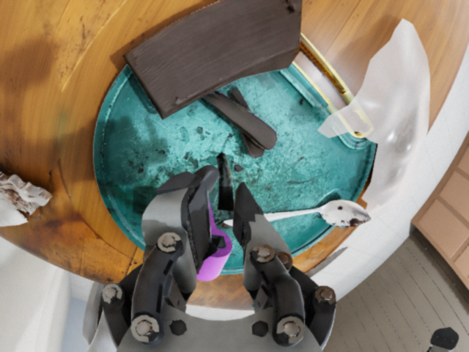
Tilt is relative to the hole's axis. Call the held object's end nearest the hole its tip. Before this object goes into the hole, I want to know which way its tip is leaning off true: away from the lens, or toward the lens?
Away from the lens
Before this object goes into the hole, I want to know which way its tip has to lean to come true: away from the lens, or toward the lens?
Toward the lens
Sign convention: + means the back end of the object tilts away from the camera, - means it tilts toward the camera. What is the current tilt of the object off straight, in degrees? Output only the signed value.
-11
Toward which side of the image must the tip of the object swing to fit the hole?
Left
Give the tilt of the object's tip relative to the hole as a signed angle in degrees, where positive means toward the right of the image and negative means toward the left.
+18°
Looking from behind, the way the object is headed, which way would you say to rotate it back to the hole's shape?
Counterclockwise.
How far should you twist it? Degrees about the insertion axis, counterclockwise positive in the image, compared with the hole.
+16
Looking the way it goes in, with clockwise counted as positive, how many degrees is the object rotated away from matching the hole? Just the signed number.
+16
